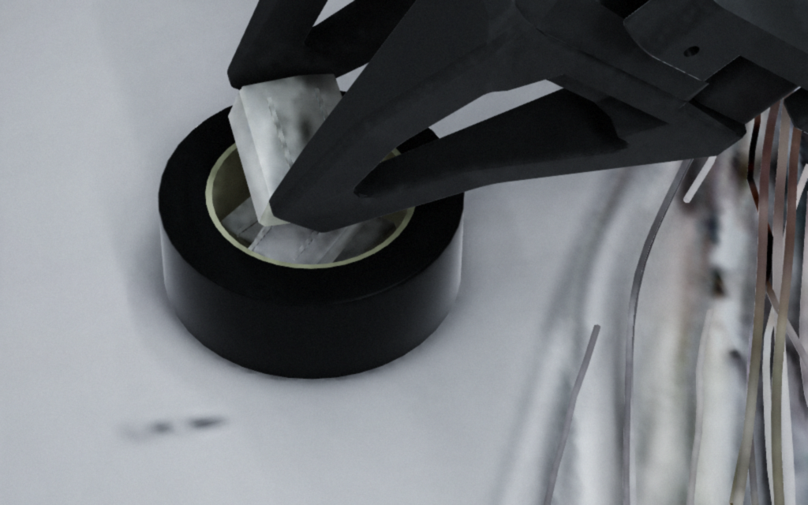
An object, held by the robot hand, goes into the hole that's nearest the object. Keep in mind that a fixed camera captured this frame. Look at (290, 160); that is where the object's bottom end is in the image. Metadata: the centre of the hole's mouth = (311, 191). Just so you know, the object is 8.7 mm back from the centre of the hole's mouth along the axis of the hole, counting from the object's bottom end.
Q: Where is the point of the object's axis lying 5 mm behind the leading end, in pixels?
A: (298, 144)
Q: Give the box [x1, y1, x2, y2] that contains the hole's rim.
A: [211, 122, 410, 263]
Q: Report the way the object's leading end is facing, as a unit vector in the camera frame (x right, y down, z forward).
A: [-0.31, 0.57, 0.76]
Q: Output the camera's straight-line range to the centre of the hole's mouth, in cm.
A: 45.7 cm
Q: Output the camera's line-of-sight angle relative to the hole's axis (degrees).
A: 45°
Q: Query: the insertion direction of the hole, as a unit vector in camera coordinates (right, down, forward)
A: [-0.02, 0.69, 0.73]
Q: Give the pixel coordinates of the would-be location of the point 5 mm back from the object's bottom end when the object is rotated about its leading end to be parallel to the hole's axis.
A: (290, 141)
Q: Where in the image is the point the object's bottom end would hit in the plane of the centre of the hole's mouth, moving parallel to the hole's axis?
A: (291, 194)
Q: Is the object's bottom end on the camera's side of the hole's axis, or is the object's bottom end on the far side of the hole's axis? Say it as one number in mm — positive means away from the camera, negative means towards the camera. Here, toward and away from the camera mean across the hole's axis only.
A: -0.7
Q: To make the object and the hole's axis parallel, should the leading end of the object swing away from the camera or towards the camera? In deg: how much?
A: Towards, 7°
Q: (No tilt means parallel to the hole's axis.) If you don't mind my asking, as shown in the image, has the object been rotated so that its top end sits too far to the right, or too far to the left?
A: Its top end sits 17° too far to the right.
